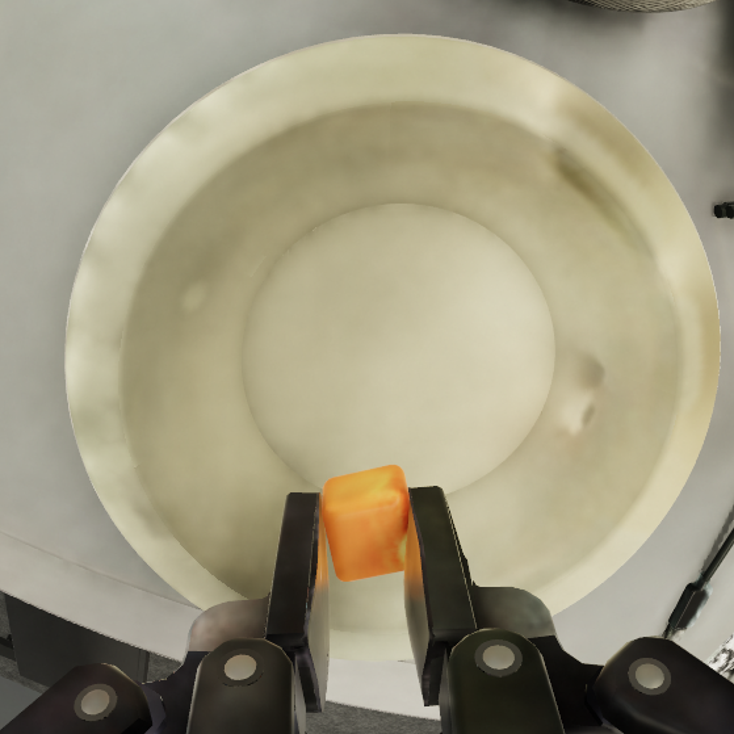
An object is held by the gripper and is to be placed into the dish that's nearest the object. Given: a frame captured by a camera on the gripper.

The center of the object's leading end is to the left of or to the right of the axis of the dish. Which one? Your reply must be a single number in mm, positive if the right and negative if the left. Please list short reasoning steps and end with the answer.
Leading end at [368, 505], dish at [421, 426]
Gap along the axis ≈ 8.9 mm
Pushed straight in, it lands at [366, 482]
Its miss has a component of 66.0 px to the left
Scale that way ≈ 4.62 px/mm
Offset = 66.0 / 4.62 = 14.3 mm
Answer: -14.3
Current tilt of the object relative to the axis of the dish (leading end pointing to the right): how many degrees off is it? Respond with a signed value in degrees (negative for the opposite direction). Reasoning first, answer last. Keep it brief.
Leading end at [368, 505]
10 mm back along its center line: [370, 539]
If it were straight, that would be at [371, 535]
The difference has a component of 1.9 px to the left
At about 5.21 px/mm, that's 1.9 / 5.21 = 0.4 mm
Its tail end leans asin(0.4 / 10) = 2° that way, so its leading end points to the right
Answer: 2
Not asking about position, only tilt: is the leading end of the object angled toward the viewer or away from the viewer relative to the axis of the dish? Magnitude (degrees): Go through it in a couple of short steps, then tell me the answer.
If it were straight, the object would be seen about 35° from end-on
It's seen about 41° from end-on
Its tail end leans 41 - 35 = 6° away from the viewer, so its leading end points toward the viewer
Answer: 6° toward
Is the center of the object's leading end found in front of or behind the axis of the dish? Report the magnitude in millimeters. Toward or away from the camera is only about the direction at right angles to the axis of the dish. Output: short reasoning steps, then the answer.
Leading end at [368, 505], dish at [421, 426]
Gap along the axis ≈ 8.9 mm
Pushed straight in, it lands at [366, 482]
Its miss has a component of 43.4 px away from the viewer
Scale that way ≈ 4.01 px/mm
Offset = 43.4 / 4.01 = 10.8 mm
Answer: 10.8 mm behind
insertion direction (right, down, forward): [-0.07, -0.46, 0.89]
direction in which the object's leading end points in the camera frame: [-0.05, -0.55, 0.83]
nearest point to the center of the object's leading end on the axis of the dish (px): [428, 446]
